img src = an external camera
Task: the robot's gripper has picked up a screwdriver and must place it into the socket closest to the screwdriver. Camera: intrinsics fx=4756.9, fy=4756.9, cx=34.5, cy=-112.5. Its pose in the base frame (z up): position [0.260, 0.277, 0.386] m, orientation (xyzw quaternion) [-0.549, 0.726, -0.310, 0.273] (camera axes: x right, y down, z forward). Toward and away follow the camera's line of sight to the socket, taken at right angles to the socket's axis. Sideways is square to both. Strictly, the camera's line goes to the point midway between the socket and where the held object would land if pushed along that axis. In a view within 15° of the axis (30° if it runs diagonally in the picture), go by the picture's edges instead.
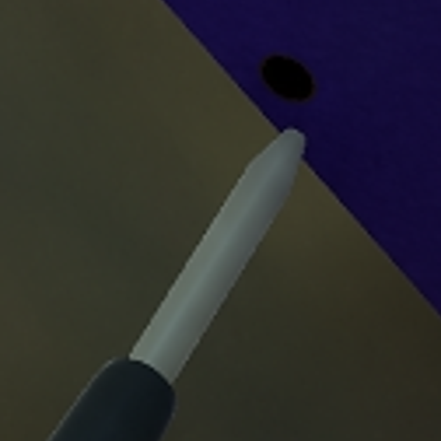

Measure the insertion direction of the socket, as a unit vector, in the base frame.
[0.75, -0.66, 0.00]
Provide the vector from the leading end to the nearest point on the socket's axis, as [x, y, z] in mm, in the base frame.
[2.3, 2.6, 1.6]
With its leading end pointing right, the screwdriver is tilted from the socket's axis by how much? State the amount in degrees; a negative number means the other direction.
-1
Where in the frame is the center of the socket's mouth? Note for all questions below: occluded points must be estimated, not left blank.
(287, 78)
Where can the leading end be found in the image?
(294, 137)
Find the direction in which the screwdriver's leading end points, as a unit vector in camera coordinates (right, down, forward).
[0.45, -0.63, 0.63]
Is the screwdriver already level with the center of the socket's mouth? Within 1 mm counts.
no
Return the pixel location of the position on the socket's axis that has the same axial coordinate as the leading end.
(262, 116)
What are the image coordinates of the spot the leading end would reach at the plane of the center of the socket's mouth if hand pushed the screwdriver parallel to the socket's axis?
(319, 99)
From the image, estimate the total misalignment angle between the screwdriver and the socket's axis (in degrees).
2 degrees
